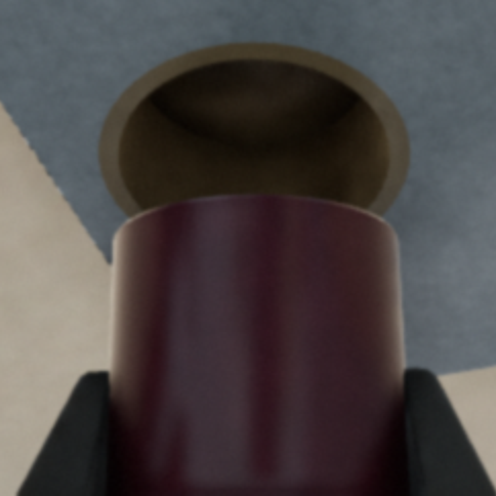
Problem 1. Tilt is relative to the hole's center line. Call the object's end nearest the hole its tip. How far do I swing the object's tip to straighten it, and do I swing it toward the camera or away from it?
22°, away from the camera
